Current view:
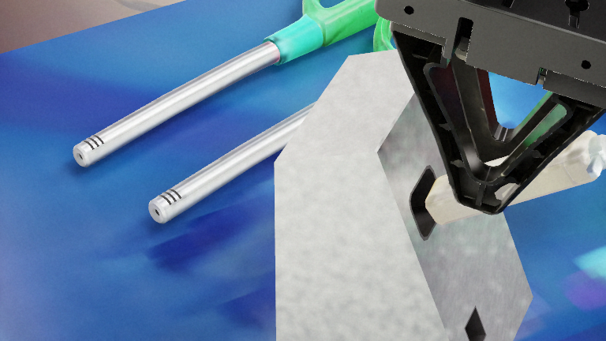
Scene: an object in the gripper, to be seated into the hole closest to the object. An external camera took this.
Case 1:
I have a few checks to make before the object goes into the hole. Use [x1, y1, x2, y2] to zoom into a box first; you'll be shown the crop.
[326, 50, 606, 330]
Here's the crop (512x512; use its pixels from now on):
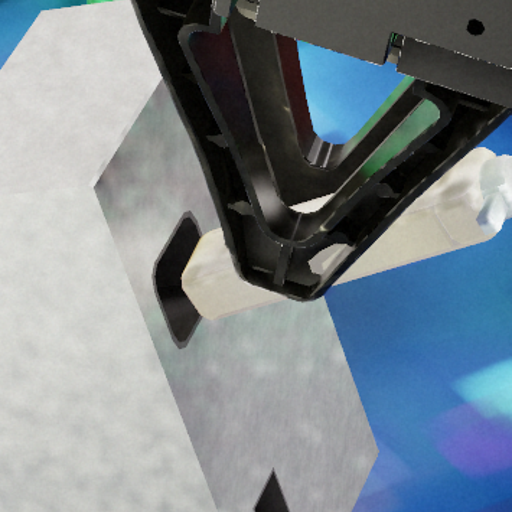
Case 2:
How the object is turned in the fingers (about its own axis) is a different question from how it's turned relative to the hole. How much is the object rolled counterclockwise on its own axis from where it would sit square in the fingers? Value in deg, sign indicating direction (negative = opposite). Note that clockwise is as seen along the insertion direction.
-1
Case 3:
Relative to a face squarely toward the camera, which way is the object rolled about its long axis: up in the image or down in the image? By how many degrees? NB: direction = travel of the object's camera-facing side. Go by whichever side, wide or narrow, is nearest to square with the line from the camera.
down, 30°
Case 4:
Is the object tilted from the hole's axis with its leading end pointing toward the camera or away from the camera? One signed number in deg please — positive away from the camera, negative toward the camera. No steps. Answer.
7
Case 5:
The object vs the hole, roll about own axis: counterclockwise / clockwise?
counterclockwise
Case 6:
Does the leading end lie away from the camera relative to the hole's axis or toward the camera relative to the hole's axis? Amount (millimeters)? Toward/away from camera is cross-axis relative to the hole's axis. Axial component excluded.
away, 0.2 mm
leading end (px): (200, 278)
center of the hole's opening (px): (184, 279)
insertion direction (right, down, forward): [-0.87, 0.09, 0.49]
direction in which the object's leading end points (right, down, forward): [-0.77, 0.26, 0.58]
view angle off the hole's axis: 64°
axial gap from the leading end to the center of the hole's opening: 2.8 mm
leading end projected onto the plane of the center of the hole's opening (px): (185, 280)
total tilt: 12°
